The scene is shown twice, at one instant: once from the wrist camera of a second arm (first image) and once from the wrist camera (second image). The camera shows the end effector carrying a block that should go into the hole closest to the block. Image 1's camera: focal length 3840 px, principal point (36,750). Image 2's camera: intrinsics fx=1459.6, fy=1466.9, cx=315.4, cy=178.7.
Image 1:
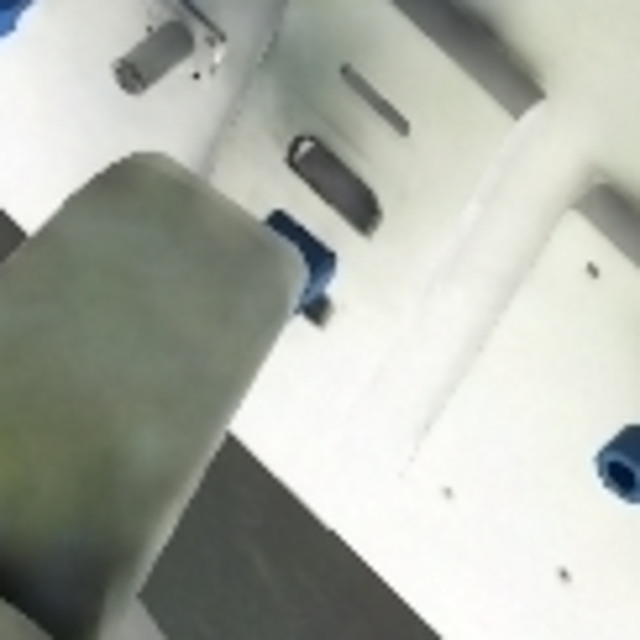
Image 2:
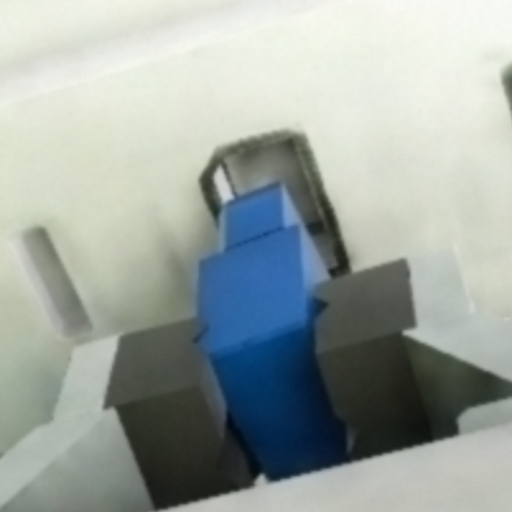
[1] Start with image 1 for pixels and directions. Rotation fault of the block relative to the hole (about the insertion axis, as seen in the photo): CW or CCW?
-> CCW

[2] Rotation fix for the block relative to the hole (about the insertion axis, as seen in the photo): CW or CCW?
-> CW

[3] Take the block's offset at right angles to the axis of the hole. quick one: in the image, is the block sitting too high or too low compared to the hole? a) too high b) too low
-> b

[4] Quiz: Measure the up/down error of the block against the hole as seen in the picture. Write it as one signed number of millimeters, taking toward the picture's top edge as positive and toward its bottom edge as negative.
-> -5 mm

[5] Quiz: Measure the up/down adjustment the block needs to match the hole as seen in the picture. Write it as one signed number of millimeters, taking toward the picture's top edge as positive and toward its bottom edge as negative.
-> +5 mm
